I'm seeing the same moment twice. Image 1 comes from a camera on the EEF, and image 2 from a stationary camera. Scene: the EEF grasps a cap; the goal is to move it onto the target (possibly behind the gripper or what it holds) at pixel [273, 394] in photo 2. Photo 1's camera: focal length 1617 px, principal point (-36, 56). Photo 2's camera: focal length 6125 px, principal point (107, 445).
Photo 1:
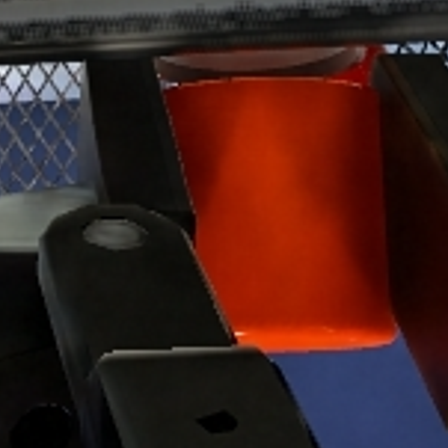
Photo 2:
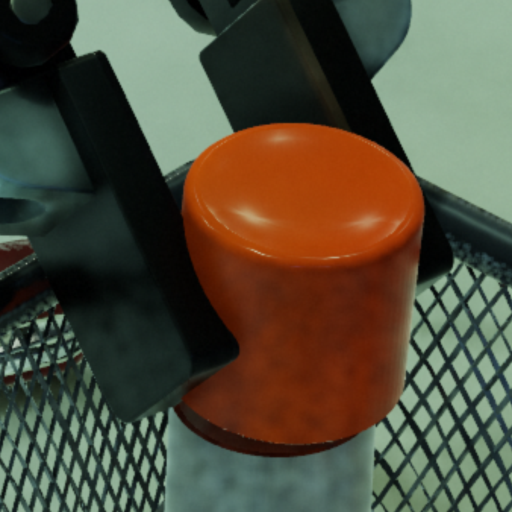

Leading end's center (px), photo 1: (252, 104)
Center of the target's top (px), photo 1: (251, 60)
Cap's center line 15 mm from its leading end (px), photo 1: (258, 245)
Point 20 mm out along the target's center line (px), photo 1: (260, 247)
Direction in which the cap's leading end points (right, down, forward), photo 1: [0.00, -0.97, 0.23]
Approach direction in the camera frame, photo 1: [0.01, -0.96, 0.30]
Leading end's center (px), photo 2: (285, 369)
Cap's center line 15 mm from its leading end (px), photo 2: (296, 264)
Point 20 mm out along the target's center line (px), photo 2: (280, 248)
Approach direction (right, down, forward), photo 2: [-0.02, 0.81, 0.59]
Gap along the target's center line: 4 mm
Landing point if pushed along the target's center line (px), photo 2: (283, 401)
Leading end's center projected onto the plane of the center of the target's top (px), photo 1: (250, 64)

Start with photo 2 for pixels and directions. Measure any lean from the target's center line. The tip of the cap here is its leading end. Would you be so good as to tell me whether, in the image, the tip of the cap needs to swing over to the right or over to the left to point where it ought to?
It needs to swing 3° over to the right.

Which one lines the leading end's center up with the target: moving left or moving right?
Left

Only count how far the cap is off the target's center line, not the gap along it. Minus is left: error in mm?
1 mm

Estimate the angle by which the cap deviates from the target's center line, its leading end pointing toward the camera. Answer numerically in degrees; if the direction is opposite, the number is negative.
-3

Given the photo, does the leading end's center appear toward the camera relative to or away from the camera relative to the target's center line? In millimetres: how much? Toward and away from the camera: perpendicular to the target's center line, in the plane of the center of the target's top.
Toward, 1 mm
